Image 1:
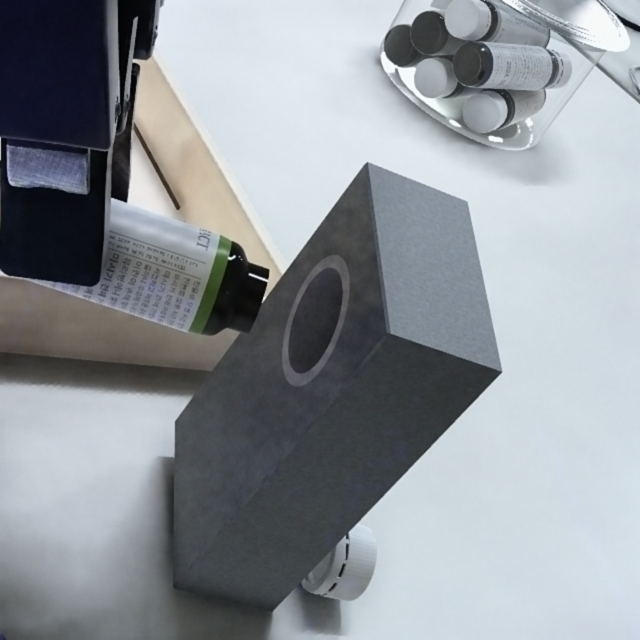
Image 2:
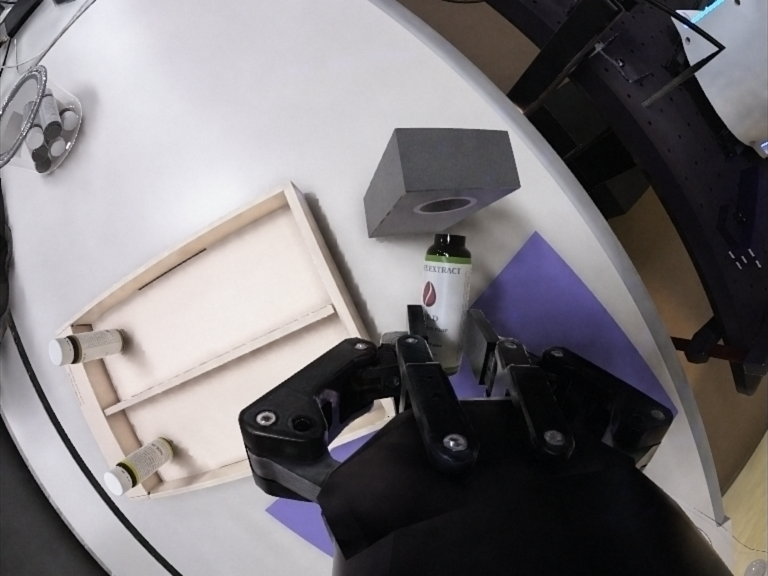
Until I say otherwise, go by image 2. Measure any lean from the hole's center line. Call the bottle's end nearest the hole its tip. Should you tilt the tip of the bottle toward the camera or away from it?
away
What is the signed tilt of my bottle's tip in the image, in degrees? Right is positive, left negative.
12.9°
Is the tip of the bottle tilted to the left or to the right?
The tip is tilted to the right.
